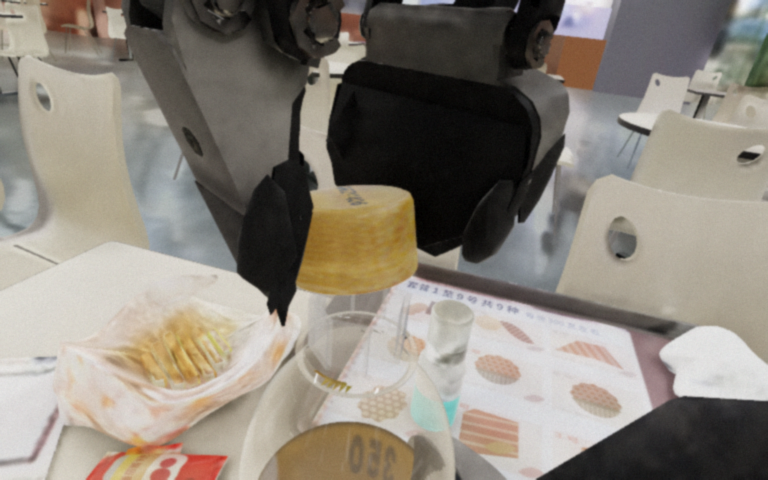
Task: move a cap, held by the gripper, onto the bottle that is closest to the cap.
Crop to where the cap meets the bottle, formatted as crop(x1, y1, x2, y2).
crop(260, 190, 460, 390)
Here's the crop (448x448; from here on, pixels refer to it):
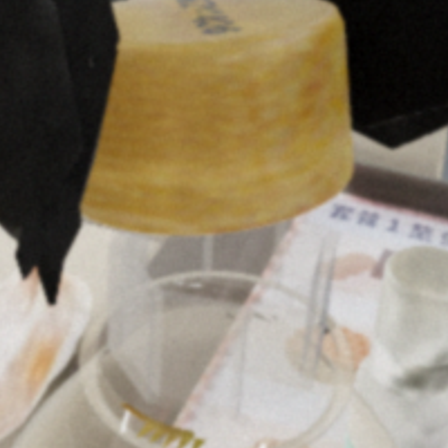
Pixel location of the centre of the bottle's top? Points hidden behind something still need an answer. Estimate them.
(226, 239)
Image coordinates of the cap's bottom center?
(211, 177)
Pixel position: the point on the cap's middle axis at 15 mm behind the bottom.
(199, 35)
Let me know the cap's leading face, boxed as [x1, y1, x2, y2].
[67, 132, 353, 237]
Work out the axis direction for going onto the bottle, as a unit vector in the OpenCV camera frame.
[-0.09, 0.89, 0.46]
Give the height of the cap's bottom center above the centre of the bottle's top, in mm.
6 mm
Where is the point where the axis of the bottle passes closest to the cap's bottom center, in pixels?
(231, 191)
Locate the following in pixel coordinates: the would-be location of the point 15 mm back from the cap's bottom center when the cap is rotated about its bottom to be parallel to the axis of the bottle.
(221, 43)
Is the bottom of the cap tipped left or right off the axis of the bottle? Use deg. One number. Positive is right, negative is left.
8.7
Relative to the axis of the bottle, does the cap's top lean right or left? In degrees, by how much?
Left, 8.7°
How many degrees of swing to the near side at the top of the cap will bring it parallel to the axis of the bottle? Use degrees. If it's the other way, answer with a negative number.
10.2
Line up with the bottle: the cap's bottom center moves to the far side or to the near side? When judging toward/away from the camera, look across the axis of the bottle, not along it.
Near side
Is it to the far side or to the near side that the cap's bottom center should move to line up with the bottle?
Near side
